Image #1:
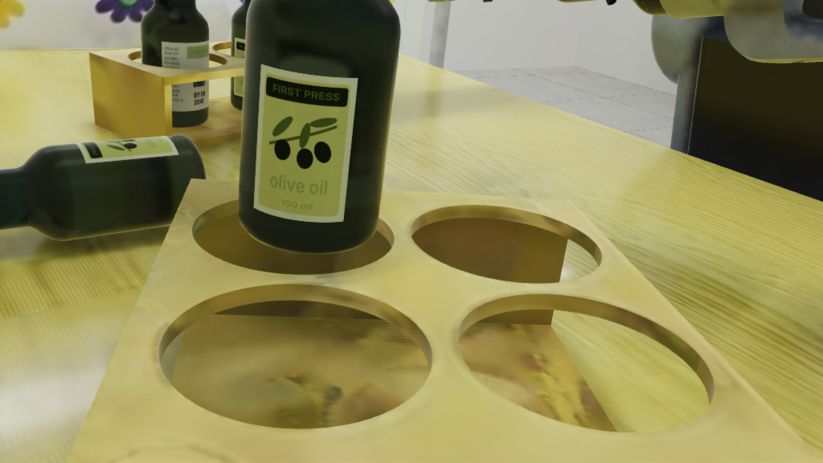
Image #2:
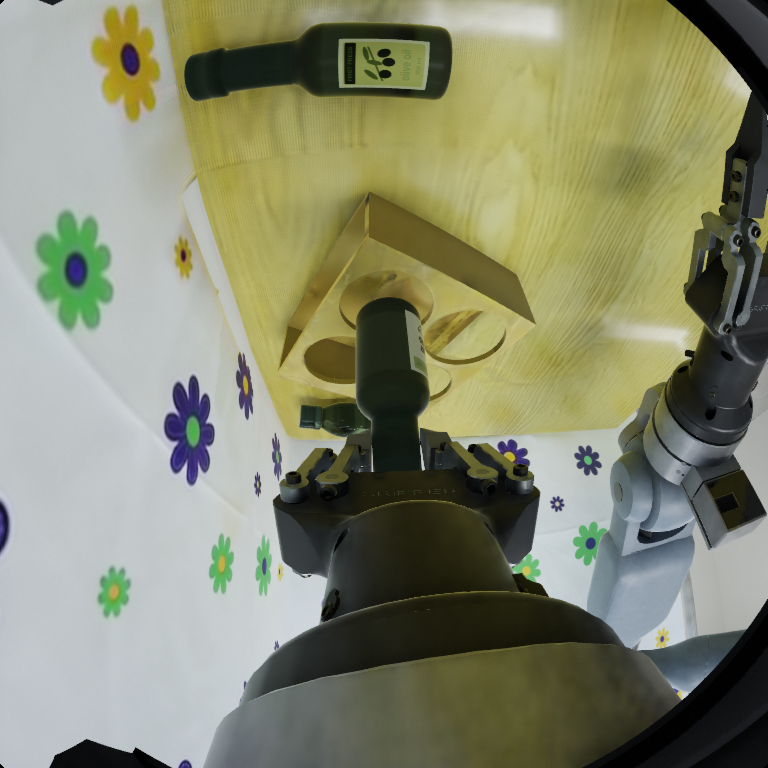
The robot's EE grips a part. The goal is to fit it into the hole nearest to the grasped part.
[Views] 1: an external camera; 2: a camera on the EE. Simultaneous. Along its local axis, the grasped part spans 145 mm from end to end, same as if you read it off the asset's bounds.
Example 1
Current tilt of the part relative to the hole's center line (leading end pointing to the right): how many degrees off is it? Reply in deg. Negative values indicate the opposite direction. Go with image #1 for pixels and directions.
-1.2
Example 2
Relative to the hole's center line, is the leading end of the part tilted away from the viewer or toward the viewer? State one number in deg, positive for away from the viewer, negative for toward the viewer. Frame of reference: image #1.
0.7
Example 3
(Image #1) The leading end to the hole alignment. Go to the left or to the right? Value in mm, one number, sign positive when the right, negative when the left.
-4.2
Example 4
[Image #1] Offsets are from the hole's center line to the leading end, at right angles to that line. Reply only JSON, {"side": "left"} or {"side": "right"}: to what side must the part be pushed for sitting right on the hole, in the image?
{"side": "left"}
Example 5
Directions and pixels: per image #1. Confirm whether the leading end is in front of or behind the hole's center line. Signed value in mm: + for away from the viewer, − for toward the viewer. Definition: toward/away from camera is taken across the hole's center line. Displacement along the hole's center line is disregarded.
-5.3
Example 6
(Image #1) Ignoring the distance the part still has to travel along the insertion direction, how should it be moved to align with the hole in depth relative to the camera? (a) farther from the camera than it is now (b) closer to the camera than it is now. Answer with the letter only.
a
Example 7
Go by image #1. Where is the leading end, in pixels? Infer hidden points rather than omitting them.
[307, 229]
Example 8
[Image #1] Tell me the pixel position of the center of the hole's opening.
[295, 230]
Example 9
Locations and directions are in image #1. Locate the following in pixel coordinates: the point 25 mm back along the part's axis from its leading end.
[313, 160]
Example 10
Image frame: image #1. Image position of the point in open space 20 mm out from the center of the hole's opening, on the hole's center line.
[298, 175]
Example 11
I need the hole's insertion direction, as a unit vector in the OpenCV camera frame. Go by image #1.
[-0.10, 0.92, 0.38]
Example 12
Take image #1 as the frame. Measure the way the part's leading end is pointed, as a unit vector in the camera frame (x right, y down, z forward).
[-0.13, 0.91, 0.39]
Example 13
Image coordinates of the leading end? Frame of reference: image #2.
[387, 316]
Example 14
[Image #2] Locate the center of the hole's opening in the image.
[386, 307]
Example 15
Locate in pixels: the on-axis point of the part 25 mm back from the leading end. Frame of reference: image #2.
[389, 342]
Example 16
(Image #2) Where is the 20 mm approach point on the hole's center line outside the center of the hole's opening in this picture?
[387, 327]
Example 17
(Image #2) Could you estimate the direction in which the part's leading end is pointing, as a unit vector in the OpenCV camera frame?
[-0.04, -0.85, 0.53]
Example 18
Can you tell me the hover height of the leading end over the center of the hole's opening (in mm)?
2.8
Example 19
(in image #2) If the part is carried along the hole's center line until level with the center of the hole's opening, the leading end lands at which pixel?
[387, 313]
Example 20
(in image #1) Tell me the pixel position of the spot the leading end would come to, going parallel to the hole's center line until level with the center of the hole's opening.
[307, 237]
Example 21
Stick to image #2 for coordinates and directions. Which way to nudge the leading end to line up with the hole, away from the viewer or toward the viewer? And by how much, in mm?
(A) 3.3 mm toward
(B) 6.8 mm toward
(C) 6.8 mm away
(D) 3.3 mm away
B
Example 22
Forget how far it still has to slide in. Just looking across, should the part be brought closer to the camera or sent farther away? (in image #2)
closer
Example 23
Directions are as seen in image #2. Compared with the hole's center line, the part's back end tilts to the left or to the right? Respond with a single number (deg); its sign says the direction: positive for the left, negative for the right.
-0.6
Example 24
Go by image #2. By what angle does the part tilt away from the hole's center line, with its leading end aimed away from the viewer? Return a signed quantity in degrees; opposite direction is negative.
-1.2
